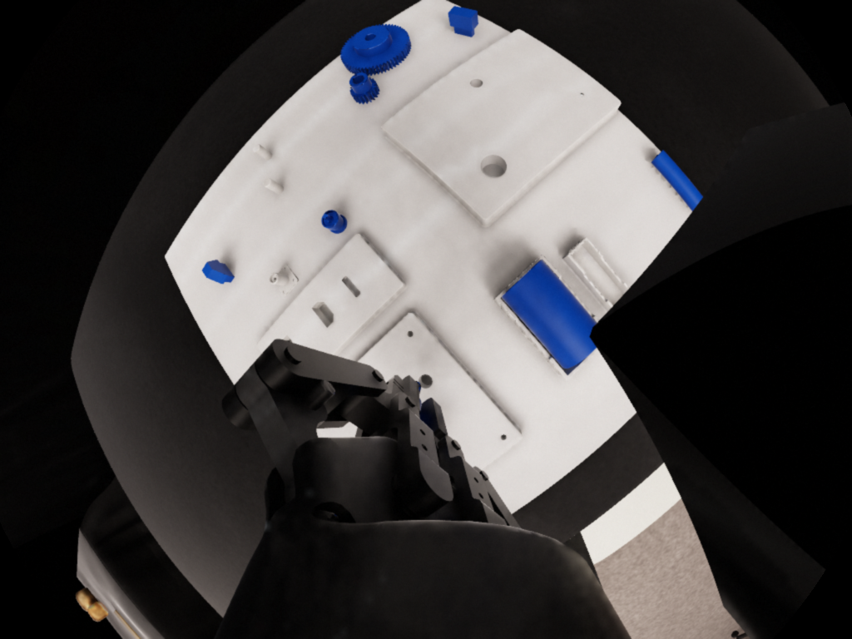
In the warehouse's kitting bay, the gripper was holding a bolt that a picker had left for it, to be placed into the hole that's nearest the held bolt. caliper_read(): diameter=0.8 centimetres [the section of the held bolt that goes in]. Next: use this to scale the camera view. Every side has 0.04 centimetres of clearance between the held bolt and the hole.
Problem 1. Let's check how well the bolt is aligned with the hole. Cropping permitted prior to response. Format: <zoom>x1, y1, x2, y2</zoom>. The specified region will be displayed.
<zoom>360, 340, 460, 440</zoom>
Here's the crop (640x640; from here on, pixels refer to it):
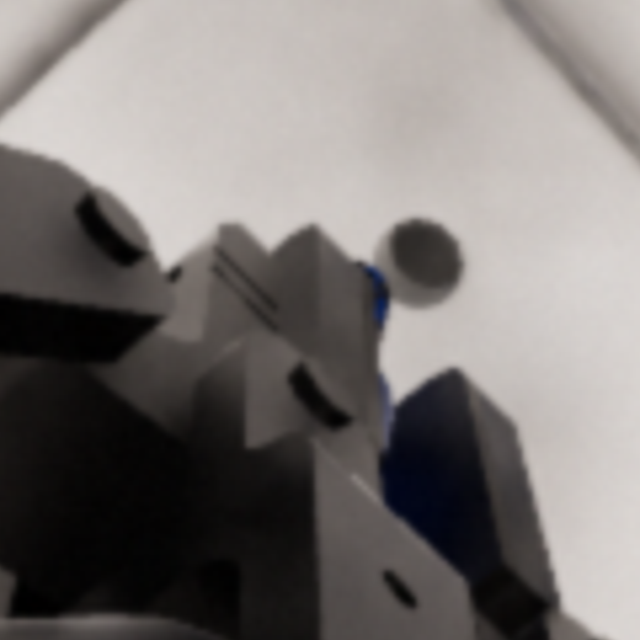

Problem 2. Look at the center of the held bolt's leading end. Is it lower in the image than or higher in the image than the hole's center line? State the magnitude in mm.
Lower, 0.2 mm

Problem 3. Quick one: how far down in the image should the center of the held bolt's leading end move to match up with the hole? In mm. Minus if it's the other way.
-0.2

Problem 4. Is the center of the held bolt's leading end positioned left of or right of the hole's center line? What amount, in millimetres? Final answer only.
Left, 4.1 mm

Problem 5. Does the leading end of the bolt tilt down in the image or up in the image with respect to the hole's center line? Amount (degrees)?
Can't tell exactly from this view: probably between 44.0° up and 15.0° down. A closer look or another angle would help.

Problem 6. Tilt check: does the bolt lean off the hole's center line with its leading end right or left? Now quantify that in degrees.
Can't tell exactly from this view: somewhere between 25.0° left and 34.0° right. A closer look or another angle would help.

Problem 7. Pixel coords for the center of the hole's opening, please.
(417, 263)

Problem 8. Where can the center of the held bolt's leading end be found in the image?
(347, 294)

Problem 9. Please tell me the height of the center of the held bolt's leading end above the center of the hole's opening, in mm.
14.4 mm

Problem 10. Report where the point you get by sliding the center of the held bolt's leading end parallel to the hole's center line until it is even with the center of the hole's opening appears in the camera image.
(376, 264)

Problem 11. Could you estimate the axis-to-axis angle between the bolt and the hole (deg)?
15.3°
